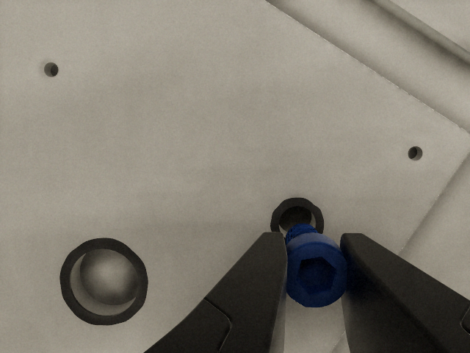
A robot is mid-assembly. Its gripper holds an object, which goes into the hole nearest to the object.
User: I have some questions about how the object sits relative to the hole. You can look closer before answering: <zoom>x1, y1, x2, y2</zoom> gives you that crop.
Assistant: <zoom>230, 200, 350, 320</zoom>
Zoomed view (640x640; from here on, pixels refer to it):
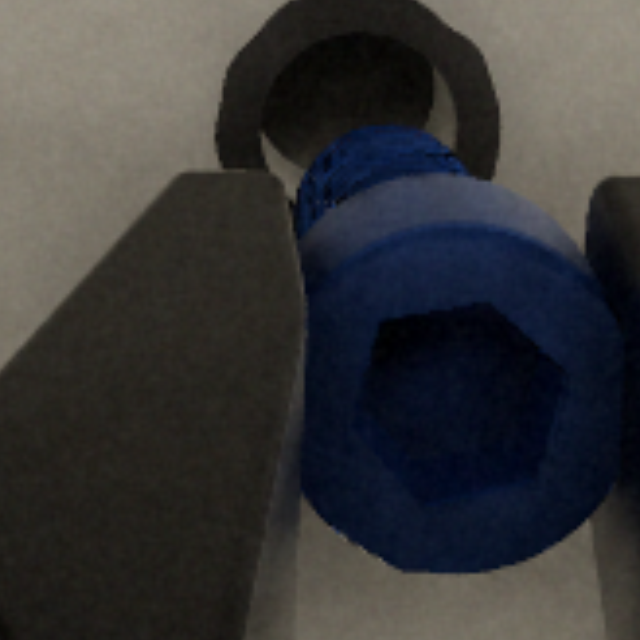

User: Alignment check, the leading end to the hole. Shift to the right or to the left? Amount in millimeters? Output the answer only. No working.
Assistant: 1.1 mm left

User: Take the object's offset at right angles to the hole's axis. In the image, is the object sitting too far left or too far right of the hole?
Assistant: Right

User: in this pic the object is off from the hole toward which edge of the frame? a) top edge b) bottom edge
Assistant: b

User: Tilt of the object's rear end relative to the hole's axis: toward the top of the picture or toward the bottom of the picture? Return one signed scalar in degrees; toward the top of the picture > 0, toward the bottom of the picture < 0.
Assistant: 0
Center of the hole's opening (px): (358, 129)
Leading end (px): (384, 210)
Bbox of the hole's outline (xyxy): [259, 32, 456, 225]
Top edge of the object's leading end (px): (385, 119)
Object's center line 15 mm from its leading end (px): (417, 299)

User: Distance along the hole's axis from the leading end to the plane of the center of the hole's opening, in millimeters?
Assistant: Hard to tell from nearly end-on: roughly 0 to 5 mm. A look from the side would settle it.
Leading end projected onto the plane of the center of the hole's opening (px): (382, 205)
